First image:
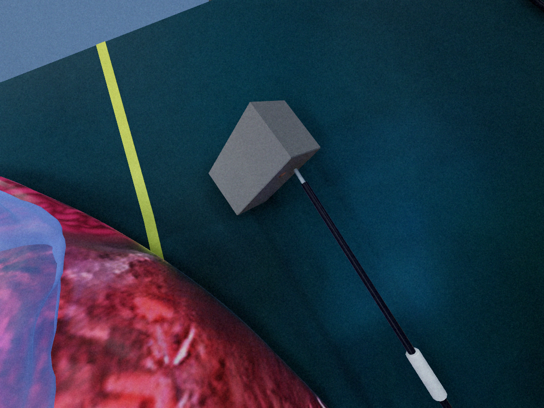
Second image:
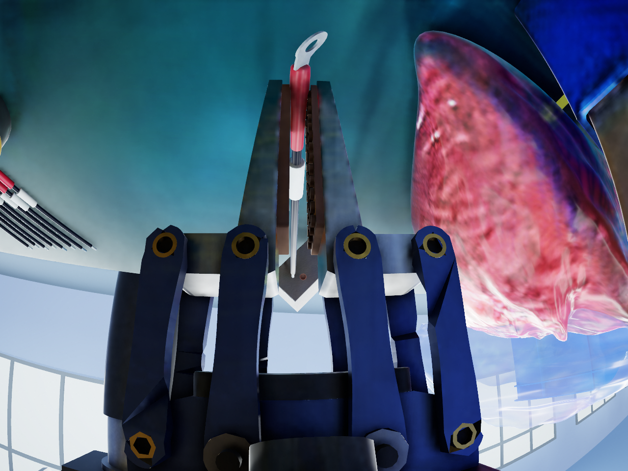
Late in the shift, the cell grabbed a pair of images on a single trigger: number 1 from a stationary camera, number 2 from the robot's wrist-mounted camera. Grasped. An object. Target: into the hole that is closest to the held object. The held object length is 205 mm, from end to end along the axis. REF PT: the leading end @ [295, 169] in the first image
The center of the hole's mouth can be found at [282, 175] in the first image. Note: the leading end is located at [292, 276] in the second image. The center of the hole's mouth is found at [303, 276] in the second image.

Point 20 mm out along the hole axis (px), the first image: [301, 201]
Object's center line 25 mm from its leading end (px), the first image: [317, 204]
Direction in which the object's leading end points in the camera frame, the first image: [-0.52, -0.85, 0.13]
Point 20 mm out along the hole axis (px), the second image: [302, 268]
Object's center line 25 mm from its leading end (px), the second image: [293, 265]
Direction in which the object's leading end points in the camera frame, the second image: [-0.07, 0.45, 0.89]
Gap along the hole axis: 1.7 mm
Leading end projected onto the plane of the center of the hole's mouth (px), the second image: [293, 277]
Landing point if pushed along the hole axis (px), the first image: [293, 166]
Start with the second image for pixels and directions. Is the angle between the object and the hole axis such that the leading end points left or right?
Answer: Left
